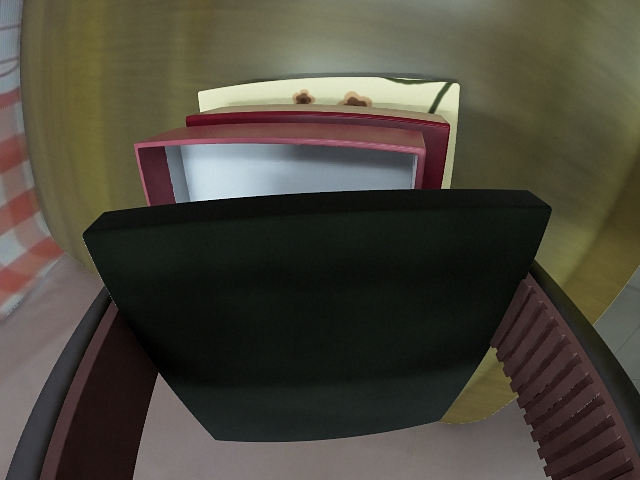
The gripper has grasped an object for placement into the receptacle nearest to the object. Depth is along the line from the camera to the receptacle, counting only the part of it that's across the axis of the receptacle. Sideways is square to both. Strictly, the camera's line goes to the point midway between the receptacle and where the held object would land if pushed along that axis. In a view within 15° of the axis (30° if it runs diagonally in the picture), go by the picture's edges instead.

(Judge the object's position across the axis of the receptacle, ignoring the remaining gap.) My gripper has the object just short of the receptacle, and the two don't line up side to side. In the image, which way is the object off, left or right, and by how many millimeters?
Right, 24 mm
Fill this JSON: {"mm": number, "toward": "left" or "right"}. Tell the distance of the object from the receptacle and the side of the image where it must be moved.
{"mm": 24, "toward": "left"}
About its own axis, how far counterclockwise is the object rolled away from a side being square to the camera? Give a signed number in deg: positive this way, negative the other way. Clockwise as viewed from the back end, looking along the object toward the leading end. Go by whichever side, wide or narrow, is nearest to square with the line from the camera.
-3.7
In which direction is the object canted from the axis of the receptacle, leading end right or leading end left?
left
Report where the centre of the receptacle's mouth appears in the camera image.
[261, 281]
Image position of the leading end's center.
[327, 354]
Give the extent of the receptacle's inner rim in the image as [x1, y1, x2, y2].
[136, 146, 420, 383]
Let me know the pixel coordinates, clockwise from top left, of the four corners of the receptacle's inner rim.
[136, 146], [420, 153], [376, 383], [195, 334]
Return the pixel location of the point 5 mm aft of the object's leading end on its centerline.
[329, 371]
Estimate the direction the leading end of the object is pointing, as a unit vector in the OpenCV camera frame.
[-0.08, -0.53, 0.84]
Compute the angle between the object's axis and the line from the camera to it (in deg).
55.0°
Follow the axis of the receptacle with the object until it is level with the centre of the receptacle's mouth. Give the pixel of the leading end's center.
[345, 300]
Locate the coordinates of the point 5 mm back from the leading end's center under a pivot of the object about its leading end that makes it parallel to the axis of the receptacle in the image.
[321, 371]
